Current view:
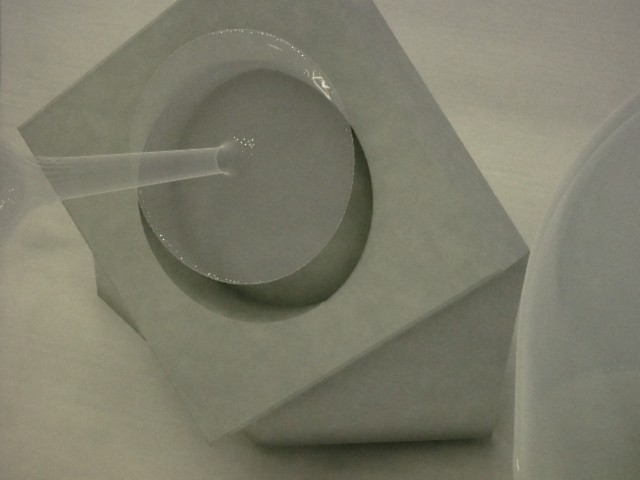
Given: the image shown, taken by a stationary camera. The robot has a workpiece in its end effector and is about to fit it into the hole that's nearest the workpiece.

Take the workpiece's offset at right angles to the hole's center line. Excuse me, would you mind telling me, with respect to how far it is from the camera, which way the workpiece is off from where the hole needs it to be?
Too near the camera

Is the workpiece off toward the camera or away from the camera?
toward the camera

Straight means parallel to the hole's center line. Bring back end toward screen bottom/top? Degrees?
Toward screen bottom, 2°

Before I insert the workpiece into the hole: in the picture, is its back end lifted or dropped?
Lifted

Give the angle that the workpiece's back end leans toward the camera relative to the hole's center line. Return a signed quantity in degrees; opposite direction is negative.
-4

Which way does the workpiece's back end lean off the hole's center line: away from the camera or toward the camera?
Away

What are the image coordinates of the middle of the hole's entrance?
(250, 196)

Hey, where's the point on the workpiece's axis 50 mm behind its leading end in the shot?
(108, 173)

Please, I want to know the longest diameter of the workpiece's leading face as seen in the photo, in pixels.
255 px

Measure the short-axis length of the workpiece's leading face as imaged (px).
221 px

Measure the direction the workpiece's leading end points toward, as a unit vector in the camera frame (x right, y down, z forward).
[0.43, -0.12, 0.90]

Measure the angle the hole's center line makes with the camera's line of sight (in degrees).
25 degrees

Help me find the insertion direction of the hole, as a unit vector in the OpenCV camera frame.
[0.35, -0.14, 0.93]

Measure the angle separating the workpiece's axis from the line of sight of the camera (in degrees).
29 degrees

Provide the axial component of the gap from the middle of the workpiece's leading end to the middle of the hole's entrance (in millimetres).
8.1 mm

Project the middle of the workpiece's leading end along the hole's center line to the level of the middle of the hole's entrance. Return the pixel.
(253, 155)
